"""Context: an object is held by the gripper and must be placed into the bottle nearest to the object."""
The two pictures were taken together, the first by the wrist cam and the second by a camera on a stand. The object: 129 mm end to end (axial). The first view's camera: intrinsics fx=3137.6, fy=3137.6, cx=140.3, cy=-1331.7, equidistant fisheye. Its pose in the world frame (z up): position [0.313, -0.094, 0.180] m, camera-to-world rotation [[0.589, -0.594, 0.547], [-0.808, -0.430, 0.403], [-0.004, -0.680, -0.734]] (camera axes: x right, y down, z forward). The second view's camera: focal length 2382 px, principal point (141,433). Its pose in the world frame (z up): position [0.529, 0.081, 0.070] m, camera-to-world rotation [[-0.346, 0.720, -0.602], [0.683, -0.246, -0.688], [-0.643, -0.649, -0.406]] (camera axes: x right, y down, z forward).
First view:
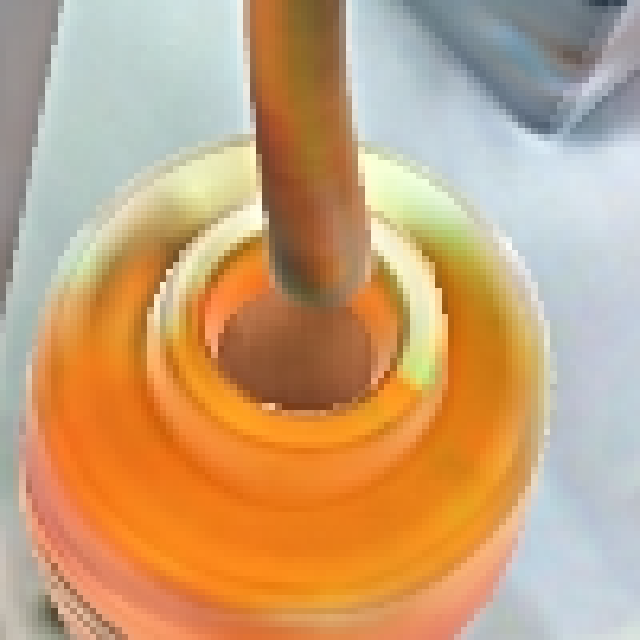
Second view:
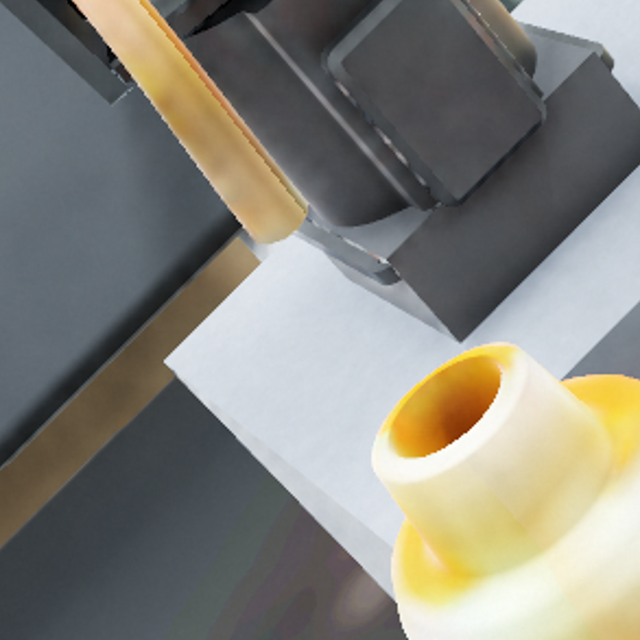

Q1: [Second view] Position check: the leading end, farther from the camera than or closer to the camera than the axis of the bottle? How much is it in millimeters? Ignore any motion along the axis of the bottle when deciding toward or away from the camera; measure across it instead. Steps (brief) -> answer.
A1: The second view: leading end at (285,225), bottle at (444,408)
The first view: leading end at (319,266), bottle at (304,317)
Let g be the gap along the axis, d the offset away from the second view's camera, and s the offset to the right in the second view
s ≈ 0.5 mm
In the second view it looks 25.2 mm out along the axis: 0.88 g + 0.48 d = 25.2
In the first view it looks 3.6 mm out along the axis: 0.22 g - 0.93 d - 0.3 s = 3.6
Solving: g = 27.3 mm, d = 2.4 mm
Answer: farther, 2.4 mm
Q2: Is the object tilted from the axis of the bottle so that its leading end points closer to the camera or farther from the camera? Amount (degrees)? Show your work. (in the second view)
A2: If it were straight, the object would be seen about 67° from end-on
It's seen about 59° from end-on
Its upper end leans 67 - 59 = 8° closer to the camera, so its leading end points farther from the camera
Answer: farther, 8 degrees
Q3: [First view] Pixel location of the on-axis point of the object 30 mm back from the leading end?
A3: (345,71)
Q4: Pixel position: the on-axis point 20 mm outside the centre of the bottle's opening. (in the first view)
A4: (316,254)
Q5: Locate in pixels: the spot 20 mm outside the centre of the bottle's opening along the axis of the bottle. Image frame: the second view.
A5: (331,282)
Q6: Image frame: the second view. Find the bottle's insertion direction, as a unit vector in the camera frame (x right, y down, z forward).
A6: [0.64, 0.65, 0.41]
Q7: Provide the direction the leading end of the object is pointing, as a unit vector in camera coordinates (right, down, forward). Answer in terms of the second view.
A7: [0.62, 0.57, 0.54]
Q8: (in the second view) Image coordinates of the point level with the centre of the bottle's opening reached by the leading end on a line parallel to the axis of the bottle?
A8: (440,396)
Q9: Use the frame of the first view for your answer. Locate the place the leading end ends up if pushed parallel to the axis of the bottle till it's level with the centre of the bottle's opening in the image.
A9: (302,350)
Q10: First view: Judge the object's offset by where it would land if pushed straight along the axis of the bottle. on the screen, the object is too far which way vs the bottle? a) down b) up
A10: a
